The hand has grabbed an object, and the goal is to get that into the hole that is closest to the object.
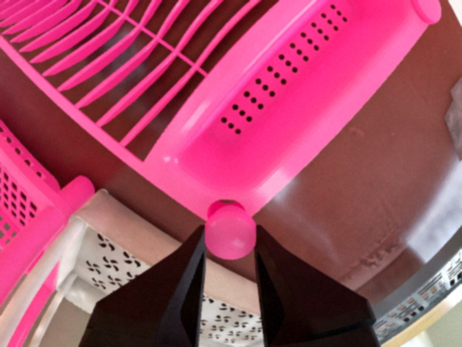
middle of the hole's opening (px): (226, 215)
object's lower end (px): (230, 221)
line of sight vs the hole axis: 36°
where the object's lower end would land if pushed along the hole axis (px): (230, 218)
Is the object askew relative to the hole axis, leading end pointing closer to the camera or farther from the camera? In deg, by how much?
farther, 10°
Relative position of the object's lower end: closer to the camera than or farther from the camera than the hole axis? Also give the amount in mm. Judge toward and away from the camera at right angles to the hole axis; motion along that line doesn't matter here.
farther, 2.8 mm
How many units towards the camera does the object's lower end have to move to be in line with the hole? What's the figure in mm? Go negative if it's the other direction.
+2.8
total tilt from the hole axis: 10°
